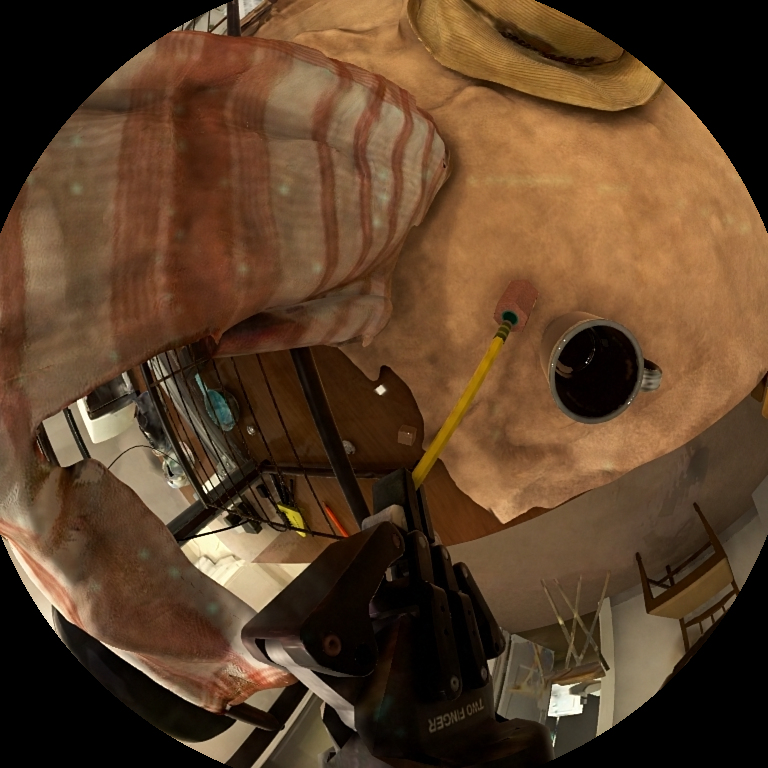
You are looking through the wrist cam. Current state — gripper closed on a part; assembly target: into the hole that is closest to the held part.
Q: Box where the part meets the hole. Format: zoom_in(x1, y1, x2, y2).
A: zoom_in(460, 270, 560, 370)
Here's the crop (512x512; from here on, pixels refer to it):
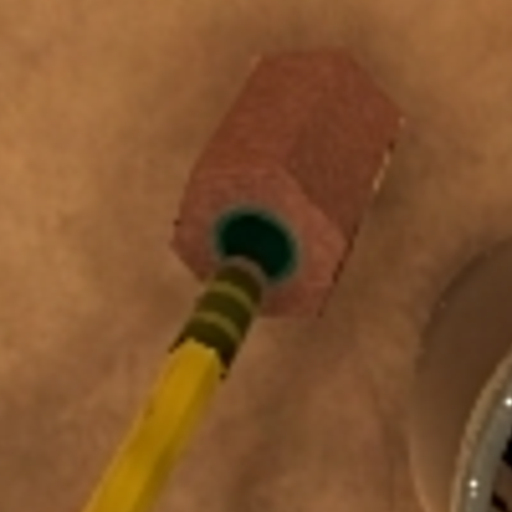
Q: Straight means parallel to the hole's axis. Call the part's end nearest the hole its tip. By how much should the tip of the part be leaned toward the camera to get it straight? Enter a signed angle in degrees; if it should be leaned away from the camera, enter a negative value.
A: -8°
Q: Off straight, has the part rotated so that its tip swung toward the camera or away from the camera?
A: Toward the camera
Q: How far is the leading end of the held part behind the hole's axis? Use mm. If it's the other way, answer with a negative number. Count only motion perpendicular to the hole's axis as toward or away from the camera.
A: -3.2
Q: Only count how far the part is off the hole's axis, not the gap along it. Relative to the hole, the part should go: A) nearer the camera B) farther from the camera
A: B
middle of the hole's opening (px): (255, 246)
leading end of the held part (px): (246, 270)
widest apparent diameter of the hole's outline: 74 px
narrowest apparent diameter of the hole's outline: 57 px
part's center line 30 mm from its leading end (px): (162, 429)
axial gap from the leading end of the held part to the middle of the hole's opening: 9.8 mm
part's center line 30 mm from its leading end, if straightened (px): (170, 408)
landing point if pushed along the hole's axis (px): (266, 232)
